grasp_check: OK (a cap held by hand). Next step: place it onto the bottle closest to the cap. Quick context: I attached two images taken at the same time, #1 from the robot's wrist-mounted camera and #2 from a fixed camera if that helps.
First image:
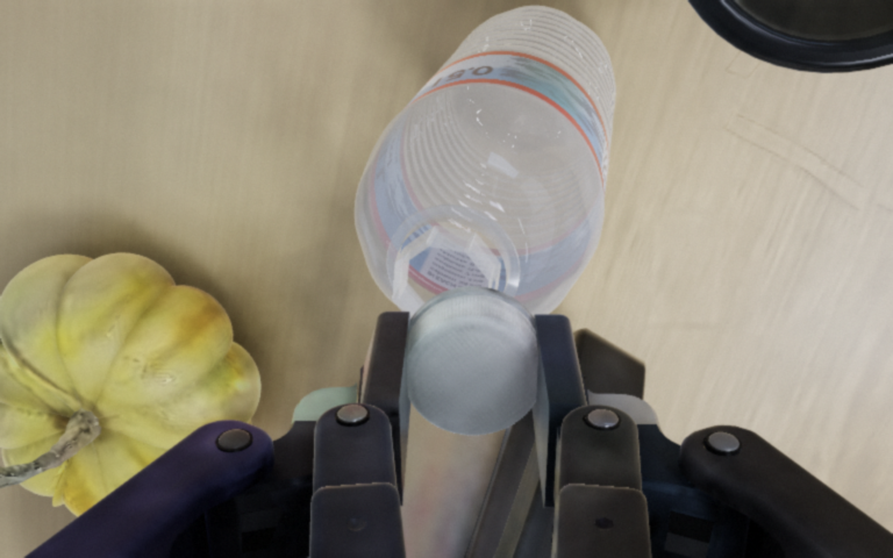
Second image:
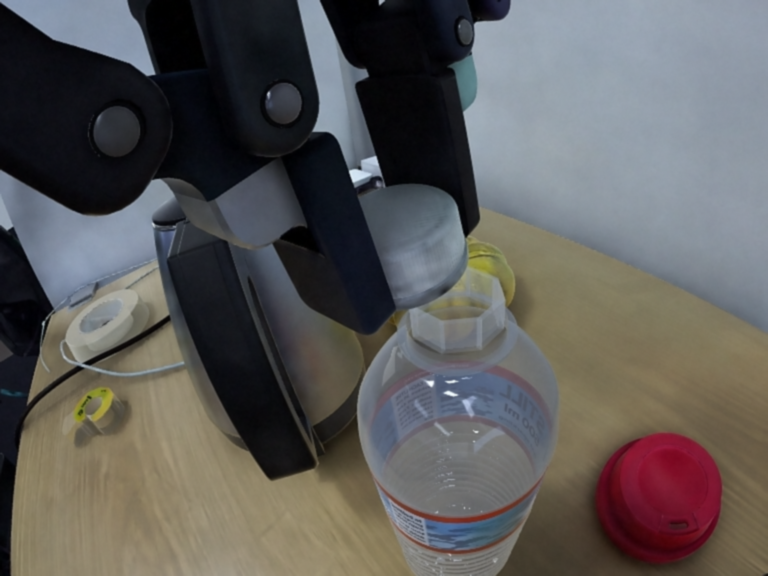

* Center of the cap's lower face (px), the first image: (472, 348)
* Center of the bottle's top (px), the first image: (443, 290)
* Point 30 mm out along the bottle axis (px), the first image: (412, 359)
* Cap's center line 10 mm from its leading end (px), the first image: (473, 373)
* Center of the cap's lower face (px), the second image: (402, 263)
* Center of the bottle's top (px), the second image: (455, 292)
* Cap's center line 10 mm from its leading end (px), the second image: (391, 225)
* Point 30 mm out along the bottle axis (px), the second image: (447, 168)
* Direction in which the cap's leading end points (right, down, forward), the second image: [0.26, 0.71, 0.65]
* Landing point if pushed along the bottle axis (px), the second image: (407, 300)
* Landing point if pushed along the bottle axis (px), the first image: (480, 325)
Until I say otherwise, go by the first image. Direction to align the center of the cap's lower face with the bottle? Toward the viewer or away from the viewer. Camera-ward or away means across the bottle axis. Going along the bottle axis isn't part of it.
Toward
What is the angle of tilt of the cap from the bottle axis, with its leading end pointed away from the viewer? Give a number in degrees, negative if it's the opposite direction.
4
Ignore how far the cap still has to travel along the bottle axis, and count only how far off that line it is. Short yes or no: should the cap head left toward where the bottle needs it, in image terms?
Yes
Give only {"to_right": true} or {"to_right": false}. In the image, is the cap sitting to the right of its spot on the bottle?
{"to_right": true}
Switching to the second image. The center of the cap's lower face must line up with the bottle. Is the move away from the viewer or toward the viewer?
Away
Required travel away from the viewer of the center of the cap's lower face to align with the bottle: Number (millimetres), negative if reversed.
1
